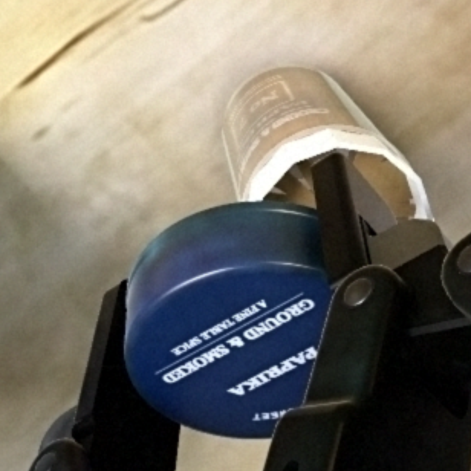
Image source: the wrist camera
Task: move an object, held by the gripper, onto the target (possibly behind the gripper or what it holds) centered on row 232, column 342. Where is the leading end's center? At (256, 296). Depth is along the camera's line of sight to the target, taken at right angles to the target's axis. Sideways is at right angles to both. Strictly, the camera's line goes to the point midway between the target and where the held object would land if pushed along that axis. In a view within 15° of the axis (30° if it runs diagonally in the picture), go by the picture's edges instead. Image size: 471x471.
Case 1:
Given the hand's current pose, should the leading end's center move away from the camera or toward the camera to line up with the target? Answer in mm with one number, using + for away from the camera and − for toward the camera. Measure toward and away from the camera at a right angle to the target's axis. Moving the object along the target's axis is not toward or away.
10

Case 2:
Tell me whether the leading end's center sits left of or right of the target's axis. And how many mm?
Left, 23 mm

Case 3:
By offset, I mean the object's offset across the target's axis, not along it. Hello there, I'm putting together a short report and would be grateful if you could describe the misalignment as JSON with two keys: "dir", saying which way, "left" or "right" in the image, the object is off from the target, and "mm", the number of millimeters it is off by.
{"dir": "left", "mm": 23}

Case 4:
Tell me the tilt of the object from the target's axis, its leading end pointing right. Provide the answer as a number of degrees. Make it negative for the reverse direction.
11

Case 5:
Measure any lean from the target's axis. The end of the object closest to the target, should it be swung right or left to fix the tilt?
It should be swung left.

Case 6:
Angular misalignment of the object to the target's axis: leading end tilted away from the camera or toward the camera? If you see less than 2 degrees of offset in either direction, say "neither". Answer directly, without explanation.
Toward

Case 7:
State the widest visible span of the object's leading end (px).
259 px

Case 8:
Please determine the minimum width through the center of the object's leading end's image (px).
178 px

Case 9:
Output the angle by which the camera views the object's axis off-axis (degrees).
48 degrees

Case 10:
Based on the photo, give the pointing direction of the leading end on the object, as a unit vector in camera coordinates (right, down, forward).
[-0.03, -0.60, 0.80]

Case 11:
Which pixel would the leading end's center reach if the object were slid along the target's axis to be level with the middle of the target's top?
(240, 229)

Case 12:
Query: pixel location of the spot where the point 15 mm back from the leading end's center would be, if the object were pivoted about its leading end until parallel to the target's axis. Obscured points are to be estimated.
(265, 331)
